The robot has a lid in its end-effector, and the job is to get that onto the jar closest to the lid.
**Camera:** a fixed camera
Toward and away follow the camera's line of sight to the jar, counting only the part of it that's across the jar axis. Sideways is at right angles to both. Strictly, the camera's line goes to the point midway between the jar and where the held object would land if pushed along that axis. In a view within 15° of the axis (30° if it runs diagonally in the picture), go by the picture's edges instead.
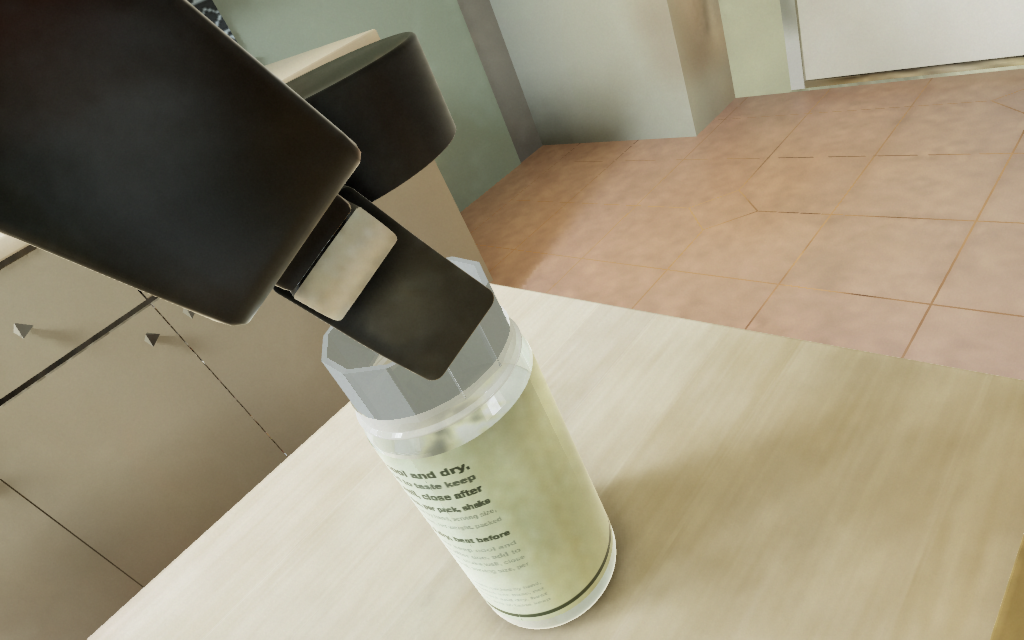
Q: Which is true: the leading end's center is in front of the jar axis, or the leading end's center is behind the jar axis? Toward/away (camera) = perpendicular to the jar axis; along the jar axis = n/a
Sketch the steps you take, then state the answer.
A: Leading end at [351, 178], jar at [402, 309]
Gap along the axis ≈ 31.5 mm
Pushed straight on, it lands at [418, 296]
Its miss has a component of 3.9 px away from the viewer
Scale that way ≈ 1.88 px/mm
Offset = 3.9 / 1.88 = 2.1 mm
Final answer: Behind
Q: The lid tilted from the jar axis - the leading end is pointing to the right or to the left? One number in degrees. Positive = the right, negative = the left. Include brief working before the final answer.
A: Leading end at [351, 178]
20 mm back along its center line: [299, 85]
If it were straight, that would be at [299, 85]
The difference has a component of 0.3 px to the right
At about 5.22 px/mm, that's 0.3 / 5.22 = 0.1 mm
Its top leans asin(0.1 / 20) = 0° that way
Final answer: 0
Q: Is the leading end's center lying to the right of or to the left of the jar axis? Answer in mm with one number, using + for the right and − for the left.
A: 4.9
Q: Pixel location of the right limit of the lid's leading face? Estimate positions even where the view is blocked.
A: [453, 125]
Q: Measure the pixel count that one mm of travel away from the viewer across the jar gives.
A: 1.9
